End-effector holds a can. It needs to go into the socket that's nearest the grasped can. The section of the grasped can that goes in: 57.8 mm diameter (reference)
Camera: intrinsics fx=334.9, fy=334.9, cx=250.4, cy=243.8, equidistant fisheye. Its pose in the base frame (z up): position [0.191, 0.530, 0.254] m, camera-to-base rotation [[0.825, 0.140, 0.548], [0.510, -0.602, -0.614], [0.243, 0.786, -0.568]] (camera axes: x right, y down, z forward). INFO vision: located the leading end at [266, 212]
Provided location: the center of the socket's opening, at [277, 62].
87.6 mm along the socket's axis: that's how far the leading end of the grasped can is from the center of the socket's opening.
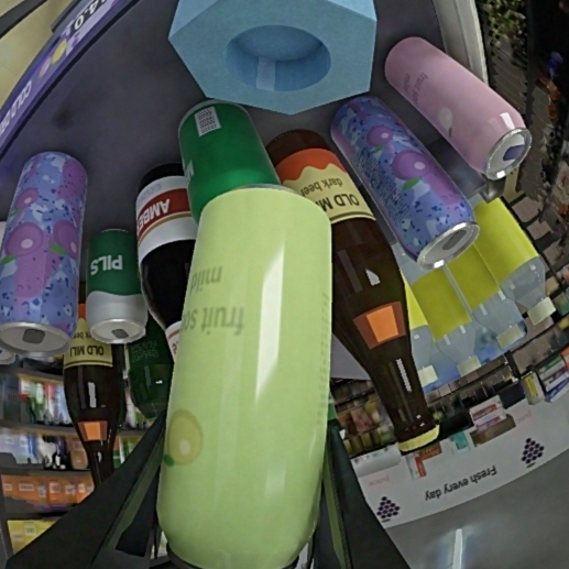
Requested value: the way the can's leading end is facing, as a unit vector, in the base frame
[0.21, 0.30, -0.93]
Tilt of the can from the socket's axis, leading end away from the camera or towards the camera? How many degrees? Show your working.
If it were straight, the can would be seen about 76° from end-on
It's seen about 57° from end-on
Its back end leans 76 - 57 = 19° towards the camera, so its leading end points away from the camera
So: 19° away
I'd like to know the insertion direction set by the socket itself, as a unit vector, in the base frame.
[0.00, 0.54, -0.84]
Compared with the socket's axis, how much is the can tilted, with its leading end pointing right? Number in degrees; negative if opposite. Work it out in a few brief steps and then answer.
Leading end at [266, 212]
50 mm back along its center line: [257, 319]
If it were straight, that would be at [258, 323]
The difference has a component of 1.8 px left
At about 2.39 px/mm, that's 1.8 / 2.39 = 0.8 mm
Its back end leans asin(0.8 / 50) = 1° that way, so its leading end points right
So: 1
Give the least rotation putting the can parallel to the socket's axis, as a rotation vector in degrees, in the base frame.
[15, 10, 7]
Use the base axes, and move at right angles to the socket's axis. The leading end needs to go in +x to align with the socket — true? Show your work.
Move right ≈ 1.0 mm, along [0.81, 0.50, 0.32]
Move away from the camera ≈ 0.8 mm, along [0.59, -0.68, -0.44]
x: 1.0 × 0.81 + 0.8 × 0.59 = 1.3 mm
So: yes
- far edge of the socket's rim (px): [275, 91]
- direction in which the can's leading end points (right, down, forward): [0.09, -0.88, 0.46]
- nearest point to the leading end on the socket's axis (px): [268, 213]
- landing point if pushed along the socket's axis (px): [275, 61]
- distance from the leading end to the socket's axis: 1.3 mm
